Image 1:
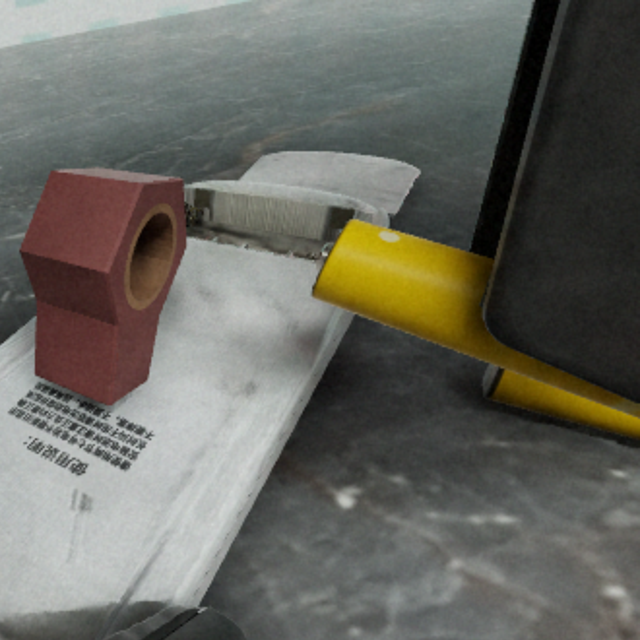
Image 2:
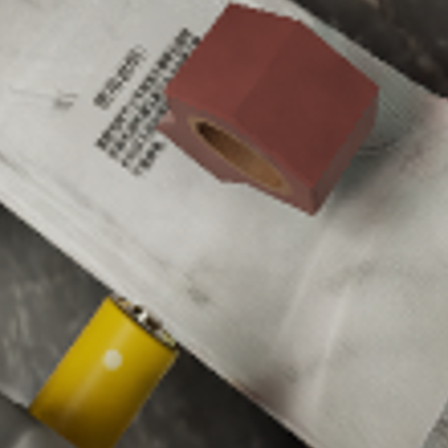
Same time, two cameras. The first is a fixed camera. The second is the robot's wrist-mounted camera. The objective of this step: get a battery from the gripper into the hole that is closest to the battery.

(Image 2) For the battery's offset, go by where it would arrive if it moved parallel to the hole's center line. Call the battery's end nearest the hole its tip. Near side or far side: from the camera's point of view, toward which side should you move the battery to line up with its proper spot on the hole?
Far side

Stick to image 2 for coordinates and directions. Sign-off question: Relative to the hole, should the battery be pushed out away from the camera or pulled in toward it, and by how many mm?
Out away from the camera, 4.3 mm

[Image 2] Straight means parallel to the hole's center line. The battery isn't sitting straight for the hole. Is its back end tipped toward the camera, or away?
Away

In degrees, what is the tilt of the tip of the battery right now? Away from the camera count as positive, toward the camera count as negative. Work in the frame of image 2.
-9°
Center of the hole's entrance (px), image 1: [152, 258]
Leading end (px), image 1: [320, 255]
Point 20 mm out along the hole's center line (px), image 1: [296, 290]
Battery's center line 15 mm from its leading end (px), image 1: [463, 302]
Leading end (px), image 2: [151, 312]
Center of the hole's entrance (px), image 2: [238, 155]
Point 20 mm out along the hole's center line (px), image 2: [144, 291]
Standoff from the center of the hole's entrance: 21.4 mm
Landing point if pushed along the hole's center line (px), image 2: [256, 159]
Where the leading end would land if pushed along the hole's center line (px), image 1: [159, 225]

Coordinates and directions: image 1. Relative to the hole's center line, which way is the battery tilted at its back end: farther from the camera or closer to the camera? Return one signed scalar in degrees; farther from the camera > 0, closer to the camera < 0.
4

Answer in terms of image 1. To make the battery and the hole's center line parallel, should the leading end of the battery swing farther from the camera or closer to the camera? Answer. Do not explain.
Farther
